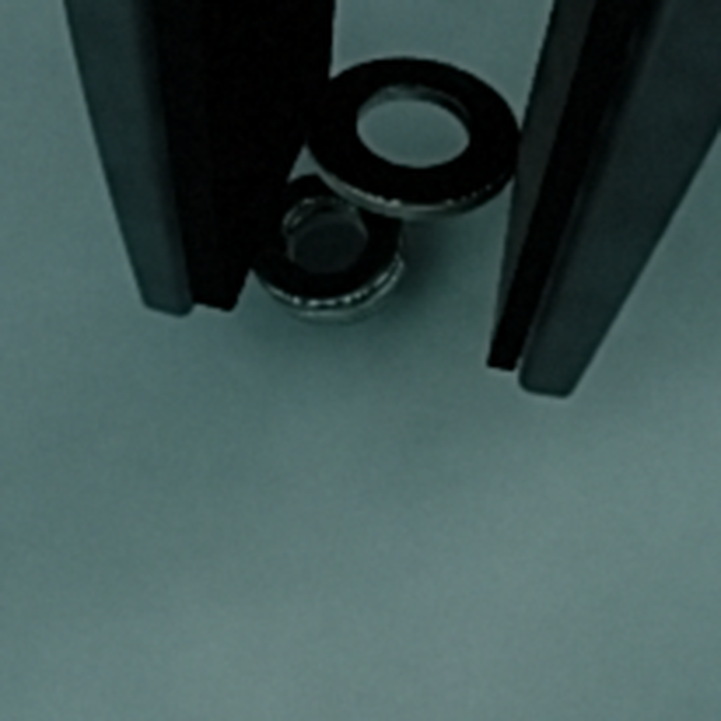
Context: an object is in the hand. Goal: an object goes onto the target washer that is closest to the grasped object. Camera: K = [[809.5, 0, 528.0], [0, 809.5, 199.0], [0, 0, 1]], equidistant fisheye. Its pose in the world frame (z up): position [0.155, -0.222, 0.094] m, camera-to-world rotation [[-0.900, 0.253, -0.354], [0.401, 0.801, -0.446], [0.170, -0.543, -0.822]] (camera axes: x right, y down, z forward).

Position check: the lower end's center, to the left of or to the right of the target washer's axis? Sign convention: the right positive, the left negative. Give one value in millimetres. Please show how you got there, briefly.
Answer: Lower end at (412, 139), target washer at (324, 235)
Gap along the axis ≈ 27.7 mm
Pushed straight on, it lands at (400, 278)
Its miss has a component of 75.7 px to the right
Scale that way ≈ 8.17 px/mm
Offset = 75.7 / 8.17 = 9.3 mm
Answer: 9.3
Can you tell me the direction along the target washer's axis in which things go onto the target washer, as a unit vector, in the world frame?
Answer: [0.00, 0.00, -1.00]
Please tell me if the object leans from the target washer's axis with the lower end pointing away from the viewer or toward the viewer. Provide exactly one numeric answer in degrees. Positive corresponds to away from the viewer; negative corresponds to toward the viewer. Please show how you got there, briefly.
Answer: If it were straight, the object would be seen about 37° from end-on
It's seen about 46° from end-on
Its back end leans 46 - 37 = 9° away from the viewer, so its lower end points toward the viewer
Answer: -9
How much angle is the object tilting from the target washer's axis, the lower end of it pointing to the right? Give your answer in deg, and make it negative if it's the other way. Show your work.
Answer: Lower end at (412, 139)
10 mm back along its center line: (424, 53)
If it were straight, that would be at (419, 65)
The difference has a component of 5.6 px to the right
At about 12.05 px/mm, that's 5.6 / 12.05 = 0.5 mm
Its back end leans asin(0.5 / 10) = 3° that way, so its lower end points to the left
Answer: -3
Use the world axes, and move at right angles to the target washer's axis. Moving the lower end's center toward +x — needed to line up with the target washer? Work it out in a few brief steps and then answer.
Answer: Move to the right ≈ -9.3 mm, along [-0.95, 0.30, 0.00]
Move away from the viewer ≈ 6.1 mm, along [-0.30, -0.95, 0.00]
x: -9.3 × -0.95 + 6.1 × -0.3 = 7.0 mm
Answer: yes
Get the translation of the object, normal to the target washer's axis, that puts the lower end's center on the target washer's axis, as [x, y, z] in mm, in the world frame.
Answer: [7.0, -8.6, 0.0]
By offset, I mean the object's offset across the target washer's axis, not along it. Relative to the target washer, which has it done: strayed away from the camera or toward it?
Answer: toward
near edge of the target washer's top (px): (323, 308)
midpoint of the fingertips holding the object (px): (390, 208)
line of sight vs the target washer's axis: 30 degrees
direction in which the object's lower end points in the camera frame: [-0.20, 0.66, 0.72]
